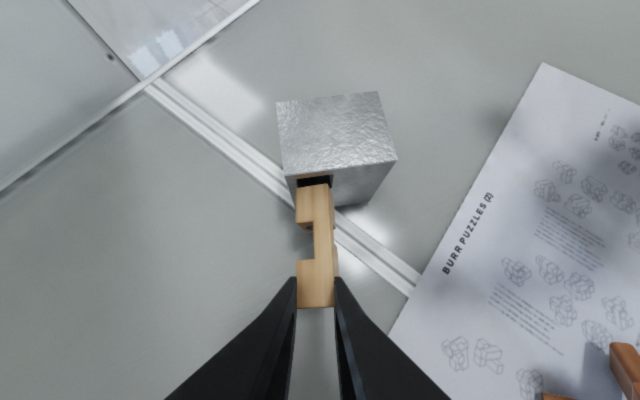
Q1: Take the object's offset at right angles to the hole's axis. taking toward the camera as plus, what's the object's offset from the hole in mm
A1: -5 mm
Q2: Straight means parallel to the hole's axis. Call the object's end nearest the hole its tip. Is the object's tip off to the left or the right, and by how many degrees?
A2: The right, 6°
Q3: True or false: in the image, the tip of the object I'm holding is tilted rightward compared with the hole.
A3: True
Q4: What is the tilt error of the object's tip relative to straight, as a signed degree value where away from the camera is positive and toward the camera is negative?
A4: +7°
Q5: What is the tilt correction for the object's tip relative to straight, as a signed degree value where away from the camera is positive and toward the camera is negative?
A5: -7°
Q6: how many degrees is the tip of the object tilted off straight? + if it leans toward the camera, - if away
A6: -7°
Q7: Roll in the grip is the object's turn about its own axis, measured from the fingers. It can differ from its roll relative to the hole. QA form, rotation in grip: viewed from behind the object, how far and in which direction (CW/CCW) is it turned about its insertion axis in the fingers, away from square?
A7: 13° CCW
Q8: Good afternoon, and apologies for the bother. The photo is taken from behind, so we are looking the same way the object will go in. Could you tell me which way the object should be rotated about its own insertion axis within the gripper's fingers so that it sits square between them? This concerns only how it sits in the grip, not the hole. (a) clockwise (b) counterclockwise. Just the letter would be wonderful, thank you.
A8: a
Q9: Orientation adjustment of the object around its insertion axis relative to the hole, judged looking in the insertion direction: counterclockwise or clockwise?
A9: clockwise
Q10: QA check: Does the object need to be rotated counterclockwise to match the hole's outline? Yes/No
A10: No
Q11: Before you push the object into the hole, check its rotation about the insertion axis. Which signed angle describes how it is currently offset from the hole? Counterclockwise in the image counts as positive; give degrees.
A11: +13°
